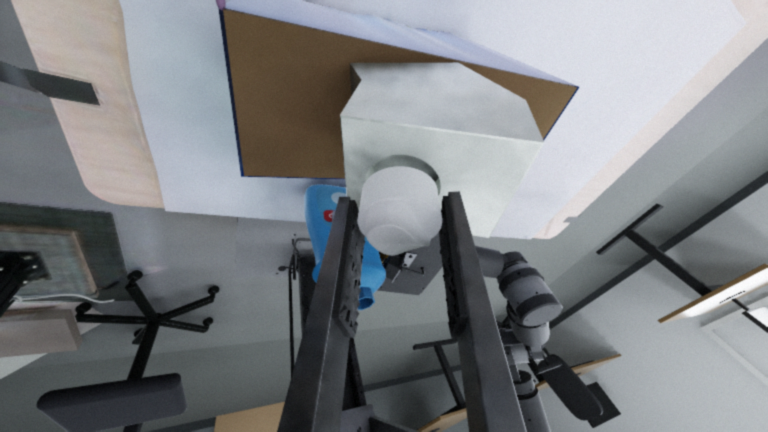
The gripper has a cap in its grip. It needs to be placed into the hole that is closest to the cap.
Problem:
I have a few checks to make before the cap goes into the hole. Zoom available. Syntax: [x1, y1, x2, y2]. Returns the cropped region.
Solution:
[330, 70, 520, 260]
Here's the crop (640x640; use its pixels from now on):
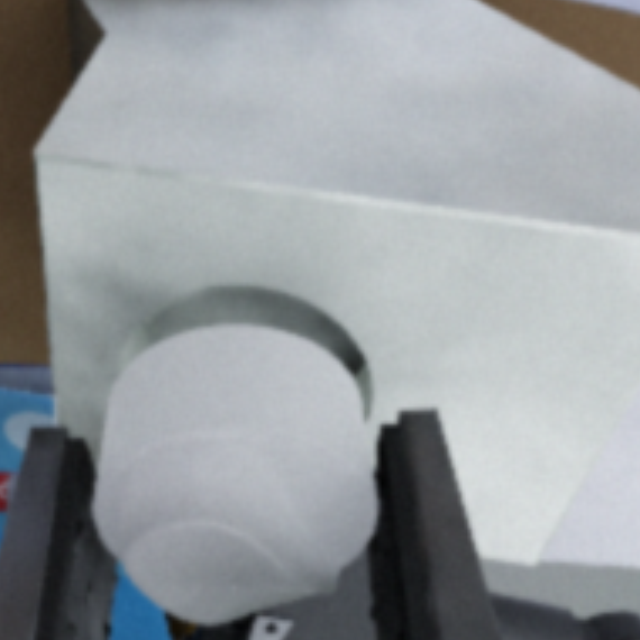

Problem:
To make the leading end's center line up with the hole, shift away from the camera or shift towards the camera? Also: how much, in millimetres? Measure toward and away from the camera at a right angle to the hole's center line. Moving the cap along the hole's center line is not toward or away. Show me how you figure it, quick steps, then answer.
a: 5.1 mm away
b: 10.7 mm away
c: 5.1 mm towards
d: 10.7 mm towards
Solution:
Leading end at (233, 421), hole at (243, 393)
Gap along the axis ≈ 11.3 mm
Pushed straight in, it lands at (245, 364)
Its miss has a component of 29.1 px towards the camera
Scale that way ≈ 5.69 px/mm
Offset = 29.1 / 5.69 = 5.1 mm
=> a

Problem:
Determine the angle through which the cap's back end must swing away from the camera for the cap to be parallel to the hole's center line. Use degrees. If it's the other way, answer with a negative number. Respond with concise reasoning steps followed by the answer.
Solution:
Leading end at (233, 421)
20 mm back along its center line: (234, 554)
If it were straight, that would be at (208, 544)
The difference has a component of 7.1 px away from the camera
At about 5.68 px/mm, that's 7.1 / 5.68 = 1.2 mm
Its back end leans asin(1.2 / 20) = 3° that way, so its leading end points towards the camera
=> -3

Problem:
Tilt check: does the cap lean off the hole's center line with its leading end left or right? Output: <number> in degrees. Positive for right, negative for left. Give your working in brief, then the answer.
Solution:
Leading end at (233, 421)
20 mm back along its center line: (234, 554)
If it were straight, that would be at (208, 544)
The difference has a component of 26.9 px right
At about 9.11 px/mm, that's 26.9 / 9.11 = 3.0 mm
Its back end leans asin(3.0 / 20) = 9° that way, so its leading end points left
=> -9
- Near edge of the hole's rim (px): (264, 287)
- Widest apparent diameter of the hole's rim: 255 px
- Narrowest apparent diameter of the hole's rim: 193 px
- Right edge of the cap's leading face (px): (358, 432)
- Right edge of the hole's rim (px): (368, 418)
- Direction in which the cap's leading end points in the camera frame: [0.04, -0.79, 0.62]
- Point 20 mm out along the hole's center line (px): (221, 499)
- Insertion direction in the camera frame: [0.18, -0.73, 0.67]
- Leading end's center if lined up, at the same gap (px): (231, 450)
